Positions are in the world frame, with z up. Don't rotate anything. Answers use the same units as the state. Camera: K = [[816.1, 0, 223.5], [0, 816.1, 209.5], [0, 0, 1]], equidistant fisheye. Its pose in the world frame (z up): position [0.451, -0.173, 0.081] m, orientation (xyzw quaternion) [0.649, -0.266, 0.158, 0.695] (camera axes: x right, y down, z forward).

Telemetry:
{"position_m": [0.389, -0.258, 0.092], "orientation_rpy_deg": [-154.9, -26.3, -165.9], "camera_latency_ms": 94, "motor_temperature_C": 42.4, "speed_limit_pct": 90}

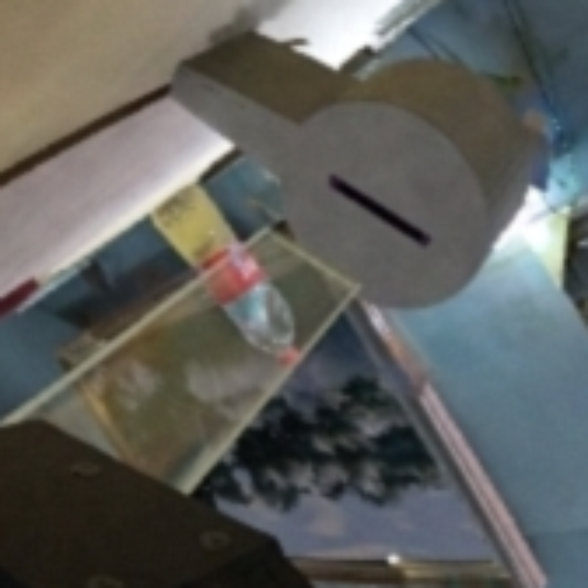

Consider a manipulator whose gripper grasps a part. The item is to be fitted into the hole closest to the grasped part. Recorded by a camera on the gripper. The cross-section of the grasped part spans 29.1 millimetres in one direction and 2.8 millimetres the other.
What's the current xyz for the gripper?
[0.389, -0.258, 0.092]
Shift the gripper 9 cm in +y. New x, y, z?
[0.389, -0.168, 0.092]
